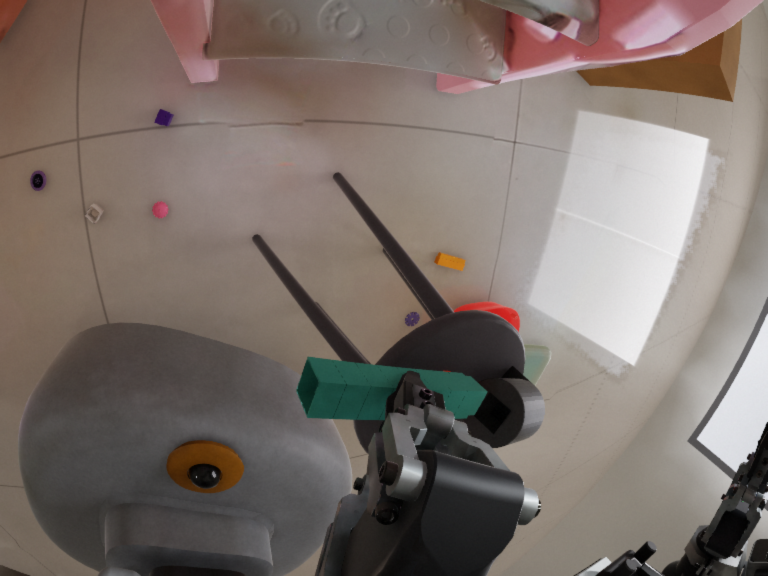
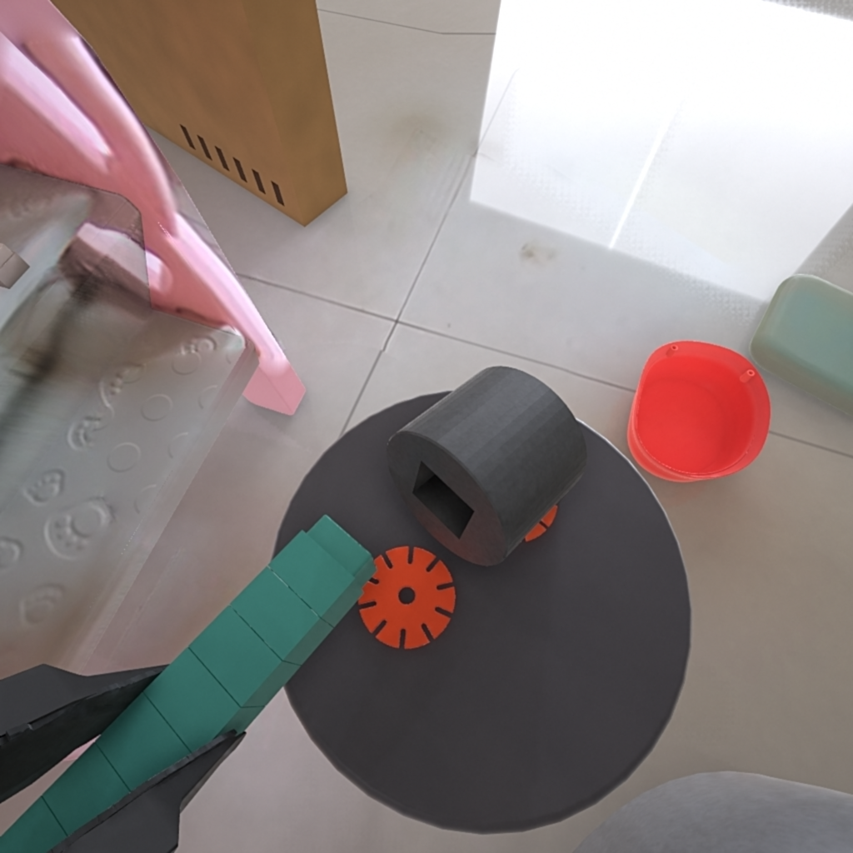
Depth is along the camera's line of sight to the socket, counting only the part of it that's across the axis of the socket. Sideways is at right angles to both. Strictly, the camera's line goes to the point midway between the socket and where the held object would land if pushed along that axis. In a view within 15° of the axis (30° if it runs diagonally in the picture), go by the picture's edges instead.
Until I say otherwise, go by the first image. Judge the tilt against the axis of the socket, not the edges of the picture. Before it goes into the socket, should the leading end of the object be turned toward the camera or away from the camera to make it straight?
away
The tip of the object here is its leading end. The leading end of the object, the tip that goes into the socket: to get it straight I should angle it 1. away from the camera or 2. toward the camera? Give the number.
1
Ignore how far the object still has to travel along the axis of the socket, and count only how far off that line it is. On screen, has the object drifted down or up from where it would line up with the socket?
Up
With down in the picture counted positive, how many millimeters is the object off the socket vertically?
-13.0 mm
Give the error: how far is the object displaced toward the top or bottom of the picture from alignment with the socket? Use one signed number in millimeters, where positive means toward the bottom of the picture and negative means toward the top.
-13.0 mm
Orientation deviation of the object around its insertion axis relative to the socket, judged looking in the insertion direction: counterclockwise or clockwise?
counterclockwise
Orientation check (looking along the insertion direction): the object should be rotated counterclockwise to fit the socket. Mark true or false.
False
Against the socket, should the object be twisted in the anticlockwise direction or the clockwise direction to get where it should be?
clockwise
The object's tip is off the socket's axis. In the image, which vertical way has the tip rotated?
Down
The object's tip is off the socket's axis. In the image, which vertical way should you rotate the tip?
Up
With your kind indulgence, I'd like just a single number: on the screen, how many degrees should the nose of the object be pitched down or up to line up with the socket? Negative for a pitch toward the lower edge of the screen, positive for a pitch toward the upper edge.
+2.2°
